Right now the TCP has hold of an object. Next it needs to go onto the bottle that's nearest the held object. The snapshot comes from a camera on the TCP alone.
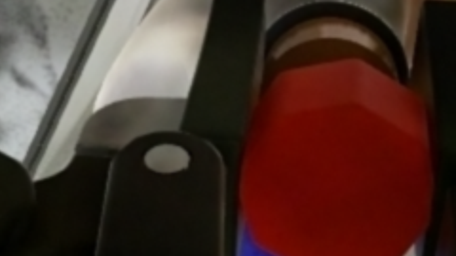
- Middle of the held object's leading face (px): (337, 146)
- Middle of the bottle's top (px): (329, 106)
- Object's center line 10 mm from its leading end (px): (337, 183)
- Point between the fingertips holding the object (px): (340, 50)
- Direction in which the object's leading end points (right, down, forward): [0.07, -0.41, 0.91]
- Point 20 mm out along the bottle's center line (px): (331, 162)
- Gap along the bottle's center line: 13.3 mm
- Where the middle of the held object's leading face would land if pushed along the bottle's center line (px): (335, 110)

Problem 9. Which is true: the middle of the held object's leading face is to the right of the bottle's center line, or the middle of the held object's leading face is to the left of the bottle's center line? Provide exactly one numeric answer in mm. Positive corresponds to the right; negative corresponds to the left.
+0.8

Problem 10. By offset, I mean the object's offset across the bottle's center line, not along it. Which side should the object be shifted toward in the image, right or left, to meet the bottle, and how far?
Left, 0.8 mm

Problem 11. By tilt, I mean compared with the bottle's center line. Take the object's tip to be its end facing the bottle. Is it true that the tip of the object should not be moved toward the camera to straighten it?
Yes

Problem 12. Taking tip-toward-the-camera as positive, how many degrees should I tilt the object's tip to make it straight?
-3 degrees

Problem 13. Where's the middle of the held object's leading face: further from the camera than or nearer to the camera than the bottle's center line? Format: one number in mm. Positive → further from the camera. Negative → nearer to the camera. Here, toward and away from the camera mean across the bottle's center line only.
+0.6

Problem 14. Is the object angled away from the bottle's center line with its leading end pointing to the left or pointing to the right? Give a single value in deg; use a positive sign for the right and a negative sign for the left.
+2

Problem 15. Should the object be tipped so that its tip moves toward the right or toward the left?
Its tip should move toward the left.
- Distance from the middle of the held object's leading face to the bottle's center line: 1.1 mm
